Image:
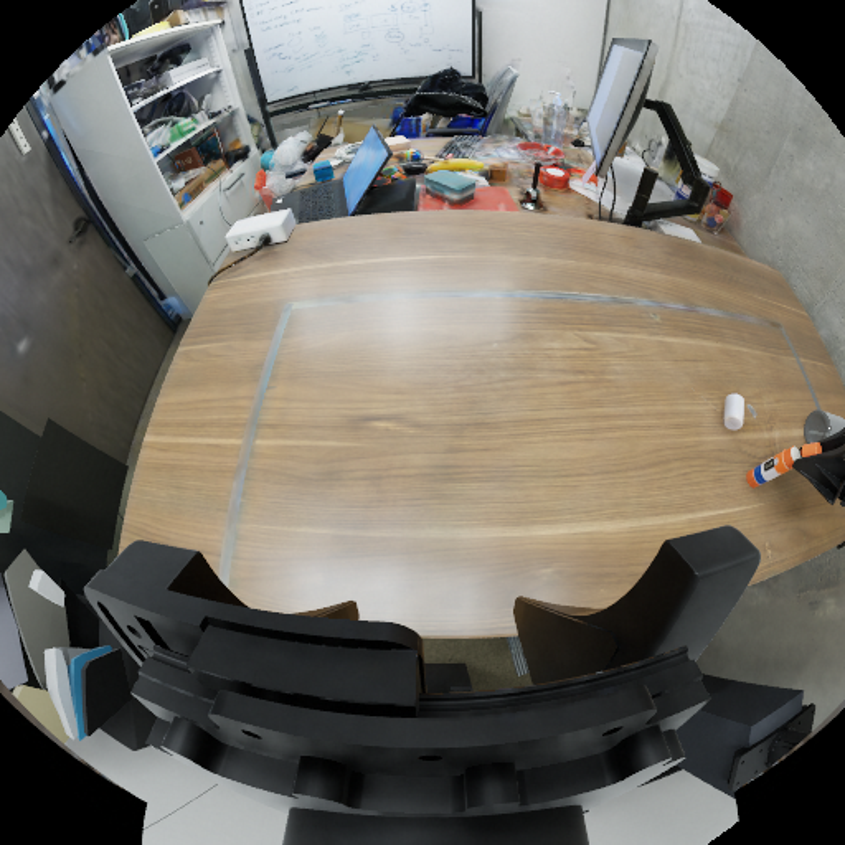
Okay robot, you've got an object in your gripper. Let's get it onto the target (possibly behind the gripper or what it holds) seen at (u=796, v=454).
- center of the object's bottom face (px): (804, 455)
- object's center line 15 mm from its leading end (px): (814, 454)
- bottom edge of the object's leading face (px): (806, 466)
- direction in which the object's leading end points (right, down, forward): [-0.14, 0.18, 0.97]
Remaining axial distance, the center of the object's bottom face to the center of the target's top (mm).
Hard to tell from this far: roughly 0 to 47 mm. A closer look would help.
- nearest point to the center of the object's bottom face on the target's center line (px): (802, 450)
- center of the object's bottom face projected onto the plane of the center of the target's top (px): (798, 459)
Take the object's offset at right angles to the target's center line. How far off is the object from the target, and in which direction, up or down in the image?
7 mm down
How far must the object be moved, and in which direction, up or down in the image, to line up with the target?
7 mm up
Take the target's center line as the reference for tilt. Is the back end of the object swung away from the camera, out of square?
Yes
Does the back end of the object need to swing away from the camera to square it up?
No
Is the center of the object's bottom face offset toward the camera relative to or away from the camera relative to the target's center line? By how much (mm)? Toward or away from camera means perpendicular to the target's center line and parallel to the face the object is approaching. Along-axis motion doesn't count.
Can't tell exactly from this view: somewhere between 11 mm toward and 9 mm away. A closer look or another angle would help.
